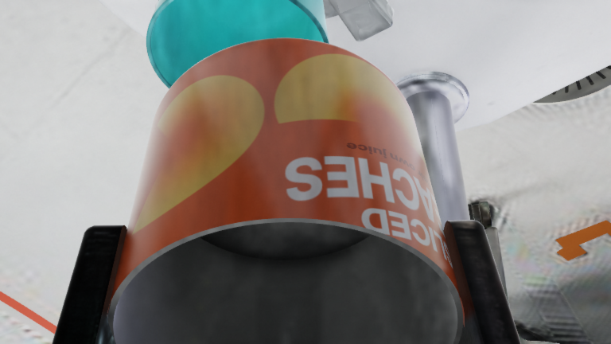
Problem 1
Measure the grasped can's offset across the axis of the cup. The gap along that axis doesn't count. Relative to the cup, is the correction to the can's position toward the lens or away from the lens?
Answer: Toward the lens
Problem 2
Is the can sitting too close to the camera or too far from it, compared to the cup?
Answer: Too far
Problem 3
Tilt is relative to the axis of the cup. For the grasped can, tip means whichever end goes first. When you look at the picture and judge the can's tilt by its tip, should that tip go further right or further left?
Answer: The tip should go further right.
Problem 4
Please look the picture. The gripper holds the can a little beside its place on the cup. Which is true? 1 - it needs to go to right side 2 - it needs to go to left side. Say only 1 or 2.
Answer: 2
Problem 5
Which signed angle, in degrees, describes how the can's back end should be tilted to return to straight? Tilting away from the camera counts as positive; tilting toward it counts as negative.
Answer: +12°
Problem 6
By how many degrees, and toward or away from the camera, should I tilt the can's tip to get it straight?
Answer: 12 degrees, toward the camera.
